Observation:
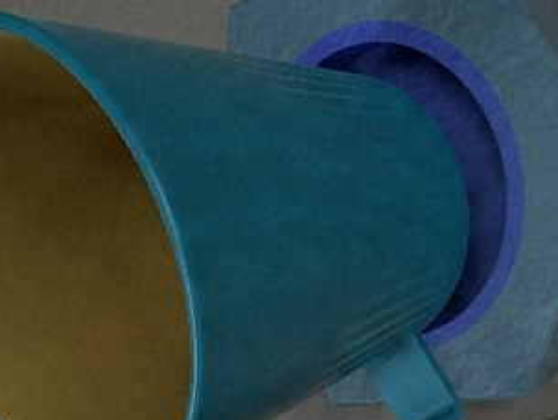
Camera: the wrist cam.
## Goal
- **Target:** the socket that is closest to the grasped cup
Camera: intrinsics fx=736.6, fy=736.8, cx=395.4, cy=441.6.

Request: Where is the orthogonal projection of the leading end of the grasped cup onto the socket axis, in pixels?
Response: (370, 202)

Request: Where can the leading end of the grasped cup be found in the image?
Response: (357, 218)

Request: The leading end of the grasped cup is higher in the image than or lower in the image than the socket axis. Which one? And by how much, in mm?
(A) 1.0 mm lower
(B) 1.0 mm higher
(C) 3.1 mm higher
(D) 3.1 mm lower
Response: D

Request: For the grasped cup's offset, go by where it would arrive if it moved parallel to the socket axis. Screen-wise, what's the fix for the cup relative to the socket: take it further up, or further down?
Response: Take it further up on the screen.

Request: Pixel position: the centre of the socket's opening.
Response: (377, 201)

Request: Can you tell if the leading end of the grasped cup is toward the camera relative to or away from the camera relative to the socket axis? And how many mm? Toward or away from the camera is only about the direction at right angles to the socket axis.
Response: Away, 5.3 mm

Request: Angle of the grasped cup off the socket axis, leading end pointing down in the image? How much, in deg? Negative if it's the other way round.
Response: 1

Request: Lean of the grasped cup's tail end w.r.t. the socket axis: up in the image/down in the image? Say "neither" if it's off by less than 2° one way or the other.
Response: neither

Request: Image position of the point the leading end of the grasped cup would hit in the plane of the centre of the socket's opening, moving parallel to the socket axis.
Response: (363, 217)

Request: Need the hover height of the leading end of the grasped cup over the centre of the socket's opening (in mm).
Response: 3.1 mm

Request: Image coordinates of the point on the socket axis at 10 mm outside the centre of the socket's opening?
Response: (355, 206)
